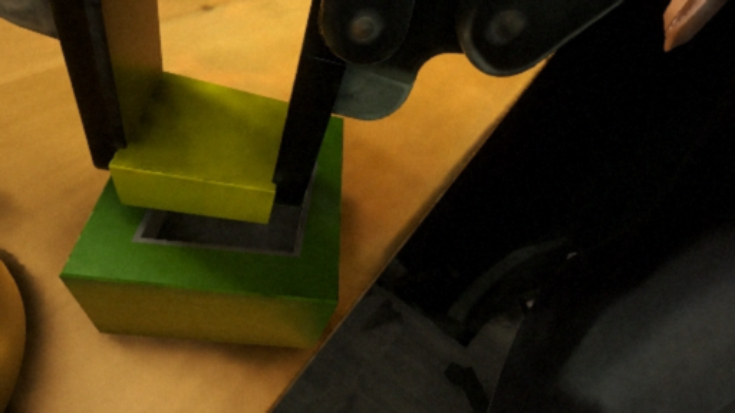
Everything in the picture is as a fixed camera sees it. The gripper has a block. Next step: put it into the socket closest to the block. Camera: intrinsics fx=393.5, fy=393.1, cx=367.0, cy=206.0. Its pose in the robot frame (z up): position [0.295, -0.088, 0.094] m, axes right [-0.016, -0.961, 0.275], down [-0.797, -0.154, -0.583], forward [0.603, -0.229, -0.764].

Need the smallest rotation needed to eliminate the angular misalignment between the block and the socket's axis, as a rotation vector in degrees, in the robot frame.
[-3, 5, 0]
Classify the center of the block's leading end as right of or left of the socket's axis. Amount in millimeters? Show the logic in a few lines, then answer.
Lower end at (215, 170), socket at (237, 195)
Gap along the axis ≈ 4.4 mm
Pushed straight in, it lands at (216, 182)
Its miss has a component of 22.0 px left
Scale that way ≈ 4.38 px/mm
Offset = 22.0 / 4.38 = 5.0 mm
=> 5.0 mm left
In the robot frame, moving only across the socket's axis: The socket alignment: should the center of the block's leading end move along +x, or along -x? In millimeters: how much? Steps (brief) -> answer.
Move right ≈ 5.0 mm, along [0.19, -0.98, 0.00]
Move farther from the camera ≈ -4.1 mm, along [0.98, 0.19, 0.00]
x: 5.0 × 0.19 + -4.1 × 0.98 = -3.1 mm
=> 3.1 mm -x
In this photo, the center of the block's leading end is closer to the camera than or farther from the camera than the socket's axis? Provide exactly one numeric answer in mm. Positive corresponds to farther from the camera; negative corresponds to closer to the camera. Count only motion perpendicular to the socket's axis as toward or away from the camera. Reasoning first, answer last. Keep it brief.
Lower end at (215, 170), socket at (237, 195)
Gap along the axis ≈ 4.4 mm
Pushed straight in, it lands at (216, 182)
Its miss has a component of 13.2 px farther from the camera
Scale that way ≈ 3.24 px/mm
Offset = 13.2 / 3.24 = 4.1 mm
=> 4.1
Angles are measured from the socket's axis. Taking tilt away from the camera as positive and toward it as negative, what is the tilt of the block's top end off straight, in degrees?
-5°
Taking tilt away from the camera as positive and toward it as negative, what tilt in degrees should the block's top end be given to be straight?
+5°
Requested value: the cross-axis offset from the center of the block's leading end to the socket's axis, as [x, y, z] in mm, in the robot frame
[-3.1, -5.7, 0.0]
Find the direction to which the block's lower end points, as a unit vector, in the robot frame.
[0.08, 0.05, -1.00]
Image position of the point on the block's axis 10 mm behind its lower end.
(216, 143)
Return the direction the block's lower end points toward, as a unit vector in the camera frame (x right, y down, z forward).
[-0.32, 0.51, 0.80]
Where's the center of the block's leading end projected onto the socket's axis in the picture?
(238, 184)
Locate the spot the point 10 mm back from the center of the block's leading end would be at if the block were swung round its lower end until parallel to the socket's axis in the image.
(214, 140)
